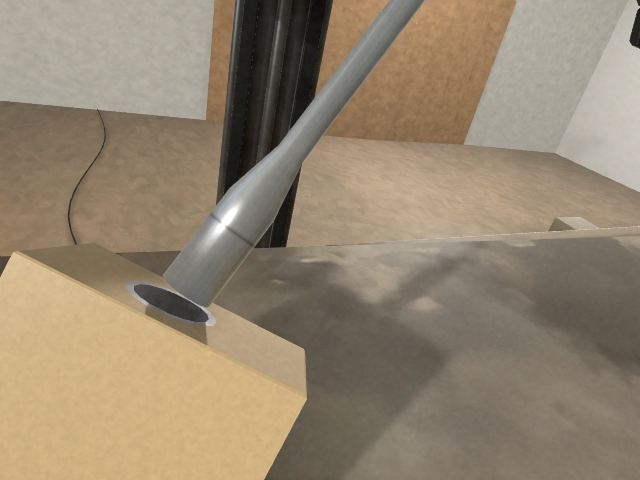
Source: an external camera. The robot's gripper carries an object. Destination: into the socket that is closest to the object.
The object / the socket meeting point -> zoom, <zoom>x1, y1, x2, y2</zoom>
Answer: <zoom>80, 130, 360, 410</zoom>
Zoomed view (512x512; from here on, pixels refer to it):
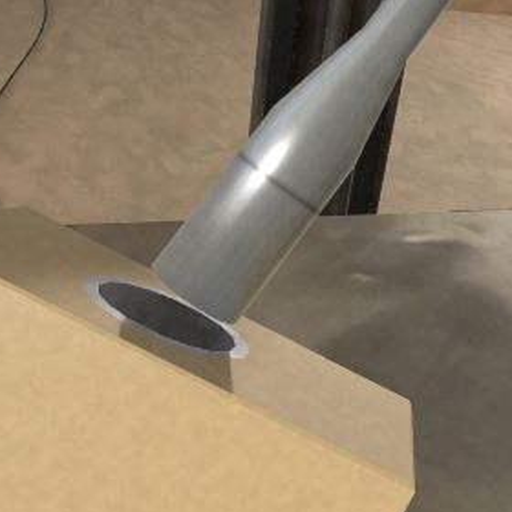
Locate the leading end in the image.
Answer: x=193, y=296
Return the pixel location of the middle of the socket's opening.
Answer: x=168, y=316
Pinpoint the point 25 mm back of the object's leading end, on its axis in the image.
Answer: x=291, y=160
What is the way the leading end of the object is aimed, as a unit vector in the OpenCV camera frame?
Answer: [-0.57, 0.82, -0.07]
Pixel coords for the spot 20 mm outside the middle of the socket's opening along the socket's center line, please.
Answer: x=232, y=194
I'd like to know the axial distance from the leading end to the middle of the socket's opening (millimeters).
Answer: 3.4
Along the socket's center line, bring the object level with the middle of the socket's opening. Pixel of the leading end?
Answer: x=183, y=316
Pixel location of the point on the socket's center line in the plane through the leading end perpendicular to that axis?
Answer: x=179, y=295
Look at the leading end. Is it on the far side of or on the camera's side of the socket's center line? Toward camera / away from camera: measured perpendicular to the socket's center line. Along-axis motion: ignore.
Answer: Far side
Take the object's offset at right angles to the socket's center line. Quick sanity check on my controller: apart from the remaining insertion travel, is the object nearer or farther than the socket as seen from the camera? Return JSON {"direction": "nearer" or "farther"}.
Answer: {"direction": "farther"}
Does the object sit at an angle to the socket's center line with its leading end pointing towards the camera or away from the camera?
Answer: Towards
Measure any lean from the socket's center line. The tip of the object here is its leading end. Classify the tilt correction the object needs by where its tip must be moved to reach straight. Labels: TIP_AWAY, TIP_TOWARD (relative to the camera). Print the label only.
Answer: TIP_AWAY
